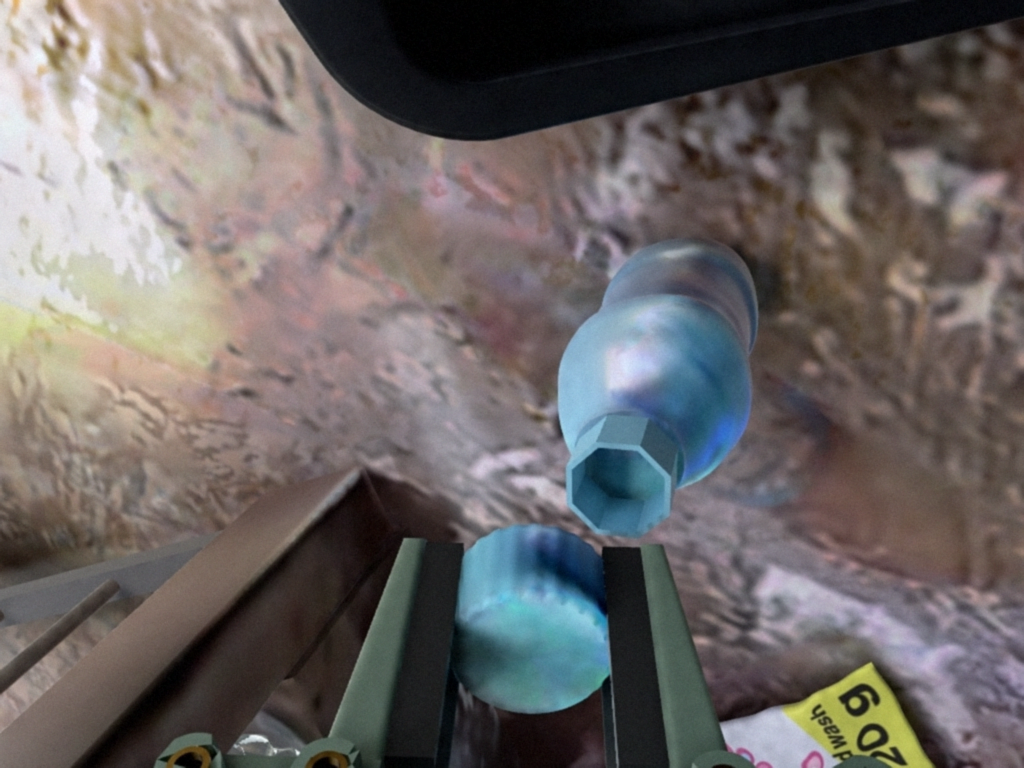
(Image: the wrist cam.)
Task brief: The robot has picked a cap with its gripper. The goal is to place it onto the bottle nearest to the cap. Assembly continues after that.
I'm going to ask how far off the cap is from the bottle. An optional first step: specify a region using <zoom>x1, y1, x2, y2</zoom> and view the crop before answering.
<zoom>460, 410, 770, 720</zoom>
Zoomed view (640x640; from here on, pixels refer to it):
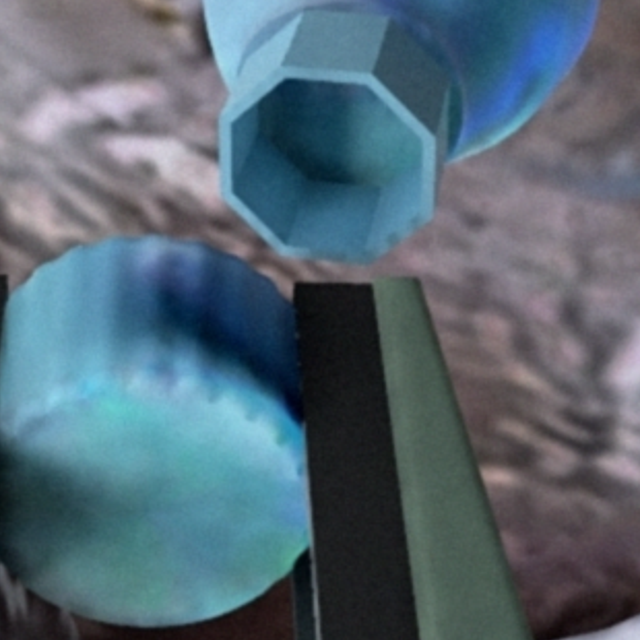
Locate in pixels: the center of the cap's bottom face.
(150, 361)
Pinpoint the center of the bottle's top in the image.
(325, 167)
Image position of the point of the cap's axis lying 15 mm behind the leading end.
(146, 474)
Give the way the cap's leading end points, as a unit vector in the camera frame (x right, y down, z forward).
[0.04, -0.48, 0.88]
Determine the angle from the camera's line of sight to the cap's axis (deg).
42°
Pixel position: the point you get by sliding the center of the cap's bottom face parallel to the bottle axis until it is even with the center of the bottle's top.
(229, 177)
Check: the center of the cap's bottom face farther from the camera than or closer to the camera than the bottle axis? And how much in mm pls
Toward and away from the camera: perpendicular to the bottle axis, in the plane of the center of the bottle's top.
Farther, 6.0 mm
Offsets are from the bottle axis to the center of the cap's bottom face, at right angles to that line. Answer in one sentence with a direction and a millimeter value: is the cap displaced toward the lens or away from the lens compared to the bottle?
It is displaced 6.0 mm away from the lens.
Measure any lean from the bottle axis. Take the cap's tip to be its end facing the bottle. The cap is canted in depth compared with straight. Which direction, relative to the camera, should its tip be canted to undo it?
Away from the camera
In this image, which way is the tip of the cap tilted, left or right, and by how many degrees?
Left, 14 degrees
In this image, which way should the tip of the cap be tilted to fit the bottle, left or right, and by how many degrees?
Right, 14 degrees
